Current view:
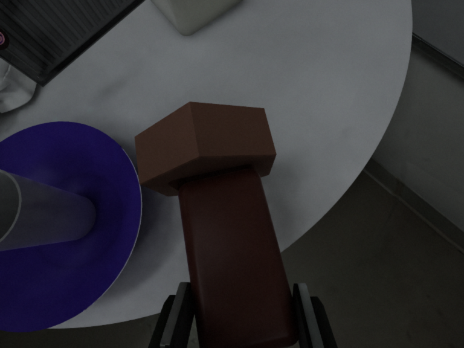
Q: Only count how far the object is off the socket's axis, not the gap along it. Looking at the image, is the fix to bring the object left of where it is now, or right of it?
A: The fix is to bring it left.
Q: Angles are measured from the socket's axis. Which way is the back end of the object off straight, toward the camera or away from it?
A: Toward the camera, by 3°.
